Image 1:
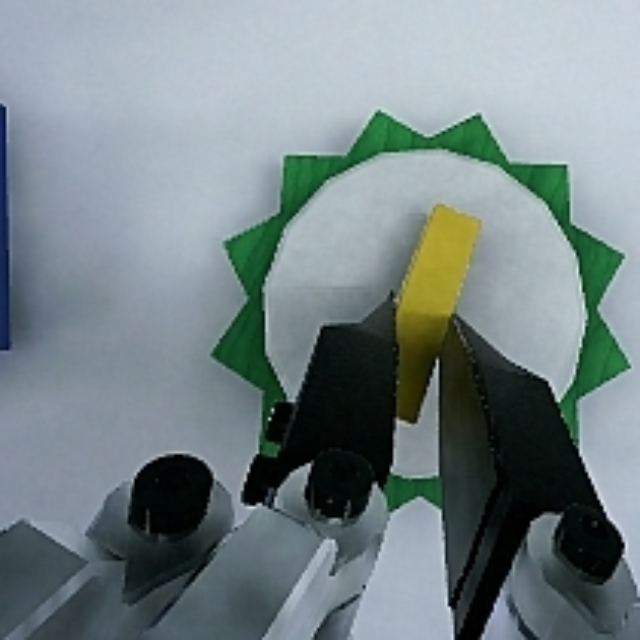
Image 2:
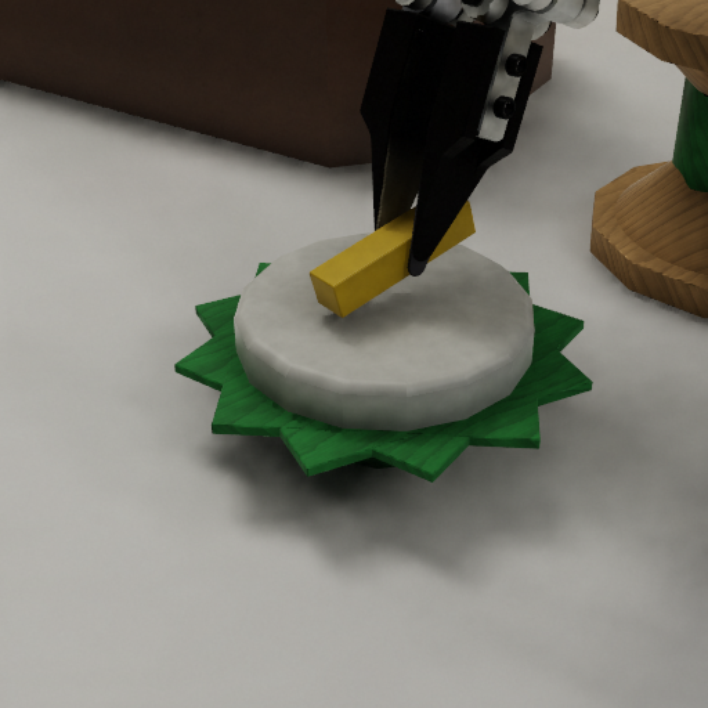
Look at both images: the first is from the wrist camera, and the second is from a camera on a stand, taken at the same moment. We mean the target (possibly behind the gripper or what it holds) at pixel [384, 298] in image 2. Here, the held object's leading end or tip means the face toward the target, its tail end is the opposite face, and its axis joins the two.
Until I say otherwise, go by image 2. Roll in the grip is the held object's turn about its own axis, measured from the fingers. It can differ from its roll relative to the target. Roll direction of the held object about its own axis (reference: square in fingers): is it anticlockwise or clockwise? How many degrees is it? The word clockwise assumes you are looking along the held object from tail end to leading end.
Clockwise, 8°
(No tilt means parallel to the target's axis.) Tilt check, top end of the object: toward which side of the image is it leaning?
Left
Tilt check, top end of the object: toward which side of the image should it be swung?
Right
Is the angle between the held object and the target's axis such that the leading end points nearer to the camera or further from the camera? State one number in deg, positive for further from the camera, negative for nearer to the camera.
5
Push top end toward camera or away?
away
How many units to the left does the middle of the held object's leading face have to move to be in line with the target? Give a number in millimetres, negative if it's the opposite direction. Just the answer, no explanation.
3.4
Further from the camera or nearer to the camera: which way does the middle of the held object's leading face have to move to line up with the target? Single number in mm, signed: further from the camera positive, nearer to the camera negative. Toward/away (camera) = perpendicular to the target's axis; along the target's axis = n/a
-1.4
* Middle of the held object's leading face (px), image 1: (418, 314)
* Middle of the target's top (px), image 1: (426, 301)
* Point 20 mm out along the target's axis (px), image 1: (431, 297)
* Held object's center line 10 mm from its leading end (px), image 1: (427, 303)
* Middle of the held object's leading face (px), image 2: (398, 267)
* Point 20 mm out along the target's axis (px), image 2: (385, 229)
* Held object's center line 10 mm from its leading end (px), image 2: (390, 235)
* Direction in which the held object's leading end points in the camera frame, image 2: [0.23, 0.76, 0.60]
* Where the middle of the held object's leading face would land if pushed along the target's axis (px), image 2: (398, 296)
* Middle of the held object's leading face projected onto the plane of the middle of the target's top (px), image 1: (417, 314)
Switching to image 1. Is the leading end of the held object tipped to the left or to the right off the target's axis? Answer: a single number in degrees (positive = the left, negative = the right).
9
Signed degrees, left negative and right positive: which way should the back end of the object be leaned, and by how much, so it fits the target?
-9°
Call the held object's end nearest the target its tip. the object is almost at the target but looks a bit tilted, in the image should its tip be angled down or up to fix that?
its tip should be angled up.
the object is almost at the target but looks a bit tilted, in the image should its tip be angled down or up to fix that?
its tip should be angled up.
